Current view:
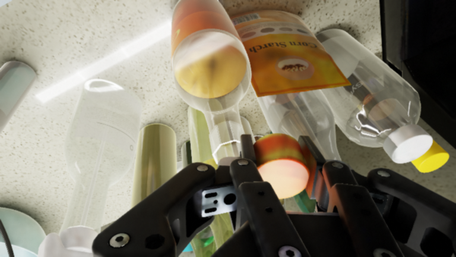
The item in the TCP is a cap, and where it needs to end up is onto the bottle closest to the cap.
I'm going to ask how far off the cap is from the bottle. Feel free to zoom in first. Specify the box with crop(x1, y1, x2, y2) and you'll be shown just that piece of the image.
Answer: crop(190, 40, 360, 210)
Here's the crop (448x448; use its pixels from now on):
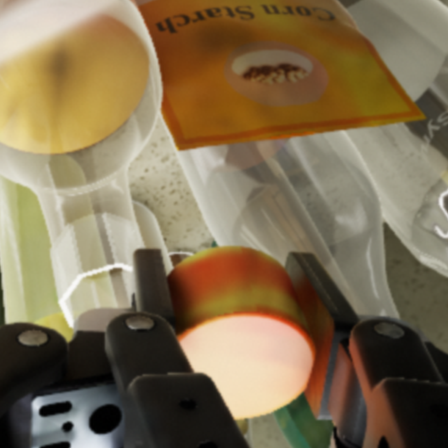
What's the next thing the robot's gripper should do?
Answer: Swing the cap's back end 8° right and 9° away from the camera, pivoting on its leading end. Shift the cap 26.1 mm left and 2.4 mm away from the camera. Then guide it straight on.
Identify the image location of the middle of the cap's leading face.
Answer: (225, 297)
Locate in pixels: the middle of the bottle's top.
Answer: (110, 300)
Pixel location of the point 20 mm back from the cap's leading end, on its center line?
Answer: (237, 360)
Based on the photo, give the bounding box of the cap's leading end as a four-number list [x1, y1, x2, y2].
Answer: [158, 243, 292, 345]
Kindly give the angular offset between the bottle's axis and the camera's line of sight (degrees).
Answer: 48°
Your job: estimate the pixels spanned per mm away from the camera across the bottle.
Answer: 2.8
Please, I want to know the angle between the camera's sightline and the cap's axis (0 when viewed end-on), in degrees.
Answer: 41°
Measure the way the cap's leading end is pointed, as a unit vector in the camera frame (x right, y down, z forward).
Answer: [0.02, -0.58, 0.82]
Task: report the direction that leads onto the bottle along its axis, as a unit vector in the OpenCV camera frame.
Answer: [-0.17, -0.65, 0.74]
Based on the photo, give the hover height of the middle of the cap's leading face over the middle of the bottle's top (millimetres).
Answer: 12.0 mm
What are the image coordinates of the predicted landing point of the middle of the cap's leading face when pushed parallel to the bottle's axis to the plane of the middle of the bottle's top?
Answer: (210, 261)
